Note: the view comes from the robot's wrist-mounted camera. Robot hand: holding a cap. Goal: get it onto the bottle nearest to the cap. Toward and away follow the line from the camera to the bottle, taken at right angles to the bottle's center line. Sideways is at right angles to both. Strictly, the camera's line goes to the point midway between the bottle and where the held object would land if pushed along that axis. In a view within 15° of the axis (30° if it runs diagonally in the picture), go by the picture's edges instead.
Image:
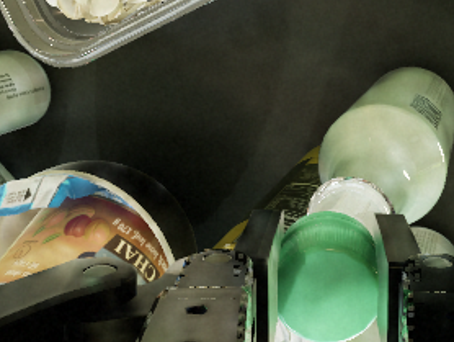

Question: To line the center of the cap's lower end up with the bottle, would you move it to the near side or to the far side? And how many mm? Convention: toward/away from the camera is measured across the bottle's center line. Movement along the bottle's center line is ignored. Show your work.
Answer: Leading end at (327, 256), bottle at (337, 245)
Gap along the axis ≈ 9.7 mm
Pushed straight on, it lands at (337, 240)
Its miss has a component of 5.0 px to the near side
Scale that way ≈ 3.33 px/mm
Offset = 5.0 / 3.33 = 1.5 mm
Answer: 1.5 mm to the far side
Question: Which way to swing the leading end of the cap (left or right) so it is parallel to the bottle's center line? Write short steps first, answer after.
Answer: Leading end at (327, 256)
10 mm back along its center line: (327, 277)
If it were straight, that would be at (316, 276)
The difference has a component of 9.9 px right
At about 4.3 px/mm, that's 9.9 / 4.3 = 2.3 mm
Its tail end leans asin(2.3 / 10) = 13° that way, so its leading end points left
Answer: Right
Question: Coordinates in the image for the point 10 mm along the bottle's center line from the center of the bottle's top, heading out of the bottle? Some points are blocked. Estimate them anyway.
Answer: (327, 263)
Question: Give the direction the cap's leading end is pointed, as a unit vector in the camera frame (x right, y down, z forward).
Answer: [0.01, -0.26, 0.97]
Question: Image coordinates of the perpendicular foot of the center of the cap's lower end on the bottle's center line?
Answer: (327, 262)
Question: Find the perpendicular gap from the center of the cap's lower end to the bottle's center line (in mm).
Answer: 1.7
